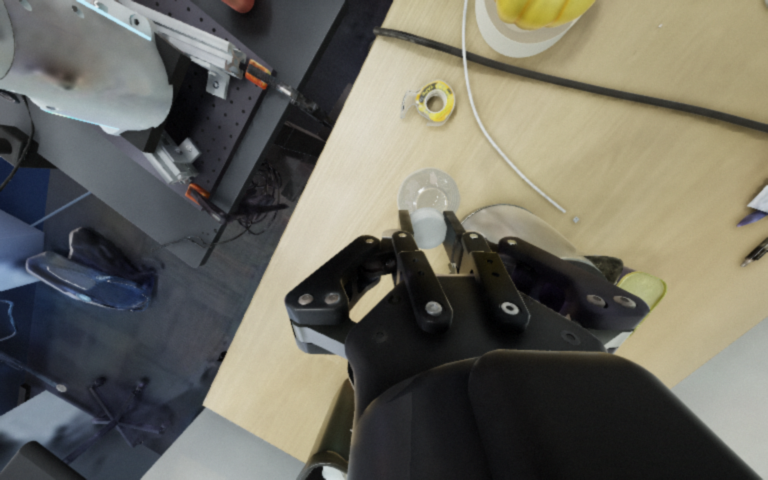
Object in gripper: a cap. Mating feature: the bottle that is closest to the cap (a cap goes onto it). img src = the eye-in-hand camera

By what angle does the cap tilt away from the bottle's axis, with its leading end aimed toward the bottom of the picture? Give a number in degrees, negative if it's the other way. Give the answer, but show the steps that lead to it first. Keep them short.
Leading end at [425, 225]
10 mm back along its center line: [427, 232]
If it were straight, that would be at [426, 228]
The difference has a component of 4.4 px toward the bottom of the picture
At about 1.42 px/mm, that's 4.4 / 1.42 = 3.1 mm
Its back end leans asin(3.1 / 10) = 18° that way, so its leading end points toward the top of the picture
Answer: -18

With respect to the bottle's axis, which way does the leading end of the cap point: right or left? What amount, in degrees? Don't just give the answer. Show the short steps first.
Leading end at [425, 225]
10 mm back along its center line: [427, 232]
If it were straight, that would be at [426, 228]
The difference has a component of 1.5 px right
At about 1.47 px/mm, that's 1.5 / 1.47 = 1.0 mm
Its back end leans asin(1.0 / 10) = 6° that way, so its leading end points left
Answer: Left, 6°

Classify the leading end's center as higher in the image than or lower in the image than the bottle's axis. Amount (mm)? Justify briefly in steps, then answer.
Leading end at [425, 225], bottle at [431, 203]
Gap along the axis ≈ 32.4 mm
Pushed straight on, it lands at [423, 218]
Its miss has a component of 14.7 px toward the bottom of the picture
Scale that way ≈ 1.16 px/mm
Offset = 14.7 / 1.16 = 12.7 mm
Answer: Lower, 12.7 mm

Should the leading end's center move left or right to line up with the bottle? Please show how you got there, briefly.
Leading end at [425, 225], bottle at [431, 203]
Gap along the axis ≈ 32.4 mm
Pushed straight on, it lands at [423, 218]
Its miss has a component of 7.4 px left
Scale that way ≈ 1.18 px/mm
Offset = 7.4 / 1.18 = 6.3 mm
Answer: Right
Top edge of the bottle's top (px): [432, 188]
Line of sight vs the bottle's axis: 7°
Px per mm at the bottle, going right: 1.2
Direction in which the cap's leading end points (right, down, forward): [0.01, -0.54, 0.84]
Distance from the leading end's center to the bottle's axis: 14.1 mm
